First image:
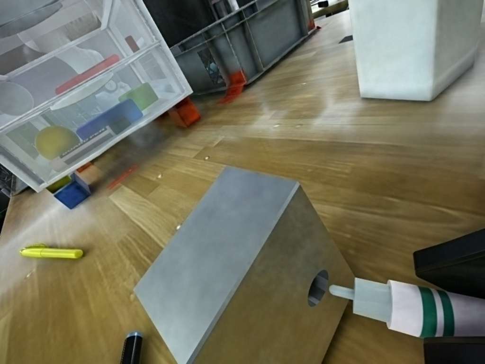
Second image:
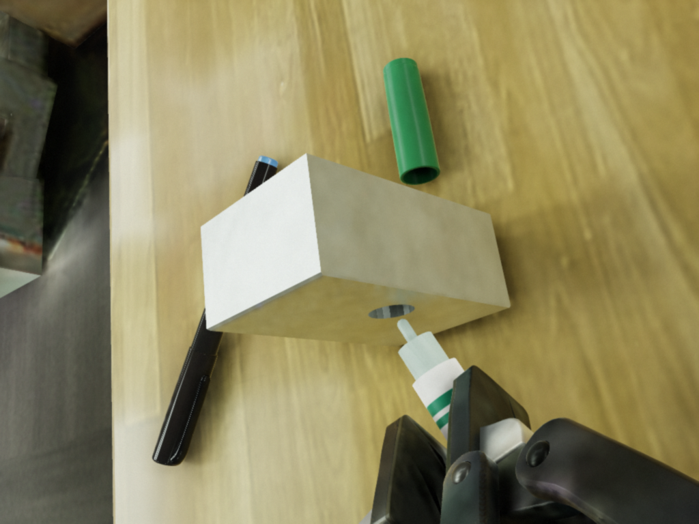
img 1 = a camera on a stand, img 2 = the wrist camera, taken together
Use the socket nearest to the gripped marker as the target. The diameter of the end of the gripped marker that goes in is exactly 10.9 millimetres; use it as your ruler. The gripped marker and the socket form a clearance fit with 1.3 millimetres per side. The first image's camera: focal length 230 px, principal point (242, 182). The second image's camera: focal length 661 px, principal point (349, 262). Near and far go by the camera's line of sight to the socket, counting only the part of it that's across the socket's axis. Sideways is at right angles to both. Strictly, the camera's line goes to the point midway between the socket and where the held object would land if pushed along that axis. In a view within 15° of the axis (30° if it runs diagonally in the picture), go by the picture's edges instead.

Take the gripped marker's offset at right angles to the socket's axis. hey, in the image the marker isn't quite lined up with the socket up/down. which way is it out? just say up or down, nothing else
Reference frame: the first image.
up
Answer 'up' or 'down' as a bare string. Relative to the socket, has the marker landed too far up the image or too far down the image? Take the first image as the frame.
up
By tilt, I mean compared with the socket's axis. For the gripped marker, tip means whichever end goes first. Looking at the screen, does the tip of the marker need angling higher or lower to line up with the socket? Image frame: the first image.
Higher
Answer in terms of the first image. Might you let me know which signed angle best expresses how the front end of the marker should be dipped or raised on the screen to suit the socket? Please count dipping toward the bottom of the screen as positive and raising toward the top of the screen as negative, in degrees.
-16°
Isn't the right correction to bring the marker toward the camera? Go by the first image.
Yes
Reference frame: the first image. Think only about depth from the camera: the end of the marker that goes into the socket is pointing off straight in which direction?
Toward the camera
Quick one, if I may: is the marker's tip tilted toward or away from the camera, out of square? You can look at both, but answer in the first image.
Toward
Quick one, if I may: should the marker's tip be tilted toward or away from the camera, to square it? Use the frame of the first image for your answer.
Away
